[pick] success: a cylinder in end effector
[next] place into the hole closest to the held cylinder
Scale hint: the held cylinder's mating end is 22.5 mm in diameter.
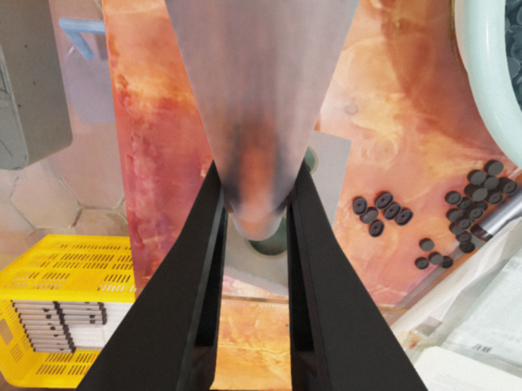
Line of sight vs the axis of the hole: 22°
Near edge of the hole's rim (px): (267, 255)
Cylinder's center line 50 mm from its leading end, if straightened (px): (262, 151)
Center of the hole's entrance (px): (270, 233)
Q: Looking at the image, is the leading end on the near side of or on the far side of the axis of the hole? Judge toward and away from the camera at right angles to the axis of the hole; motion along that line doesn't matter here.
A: Near side
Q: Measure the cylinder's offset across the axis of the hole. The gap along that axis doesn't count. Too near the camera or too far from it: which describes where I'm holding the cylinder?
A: Too near the camera.
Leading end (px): (256, 217)
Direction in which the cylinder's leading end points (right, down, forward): [-0.02, 0.32, 0.95]
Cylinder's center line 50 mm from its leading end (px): (257, 177)
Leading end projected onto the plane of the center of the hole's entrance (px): (255, 236)
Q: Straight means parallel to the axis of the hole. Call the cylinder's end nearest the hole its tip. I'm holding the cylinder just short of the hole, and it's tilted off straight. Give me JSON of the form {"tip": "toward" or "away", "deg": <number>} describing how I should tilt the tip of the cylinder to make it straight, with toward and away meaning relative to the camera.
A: {"tip": "toward", "deg": 11}
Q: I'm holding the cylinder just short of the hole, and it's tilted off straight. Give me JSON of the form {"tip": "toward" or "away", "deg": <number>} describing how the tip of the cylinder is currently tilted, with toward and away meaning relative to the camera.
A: {"tip": "away", "deg": 11}
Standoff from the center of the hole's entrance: 24.8 mm
